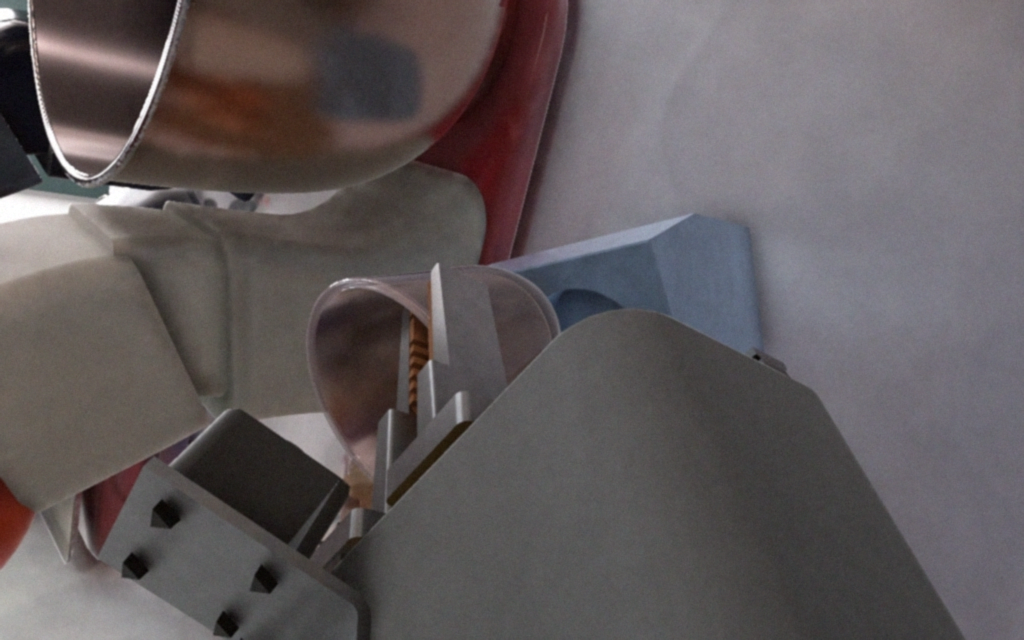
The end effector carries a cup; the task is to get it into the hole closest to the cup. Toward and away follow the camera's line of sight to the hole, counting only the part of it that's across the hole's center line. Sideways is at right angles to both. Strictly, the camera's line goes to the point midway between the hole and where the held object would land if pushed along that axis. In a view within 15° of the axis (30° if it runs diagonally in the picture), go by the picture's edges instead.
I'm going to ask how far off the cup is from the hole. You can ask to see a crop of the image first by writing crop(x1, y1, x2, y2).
crop(300, 60, 770, 530)
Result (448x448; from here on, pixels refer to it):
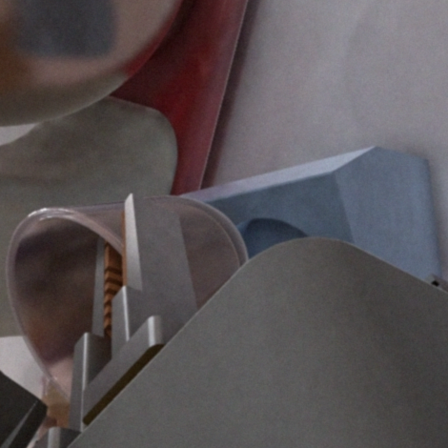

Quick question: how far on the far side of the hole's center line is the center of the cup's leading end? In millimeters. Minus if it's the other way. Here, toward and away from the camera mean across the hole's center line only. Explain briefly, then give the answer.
Leading end at [205, 252], hole at [274, 284]
Gap along the axis ≈ 22.2 mm
Pushed straight in, it lands at [238, 232]
Its miss has a component of 0.9 px further from the camera
Scale that way ≈ 1.94 px/mm
Offset = 0.9 / 1.94 = 0.5 mm
=> +0.5

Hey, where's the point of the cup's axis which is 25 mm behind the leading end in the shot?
[162, 277]

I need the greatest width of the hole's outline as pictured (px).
141

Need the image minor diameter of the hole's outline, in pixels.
108

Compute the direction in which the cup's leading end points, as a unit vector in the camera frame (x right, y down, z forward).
[0.60, -0.34, 0.73]

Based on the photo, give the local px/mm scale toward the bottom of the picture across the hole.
2.5
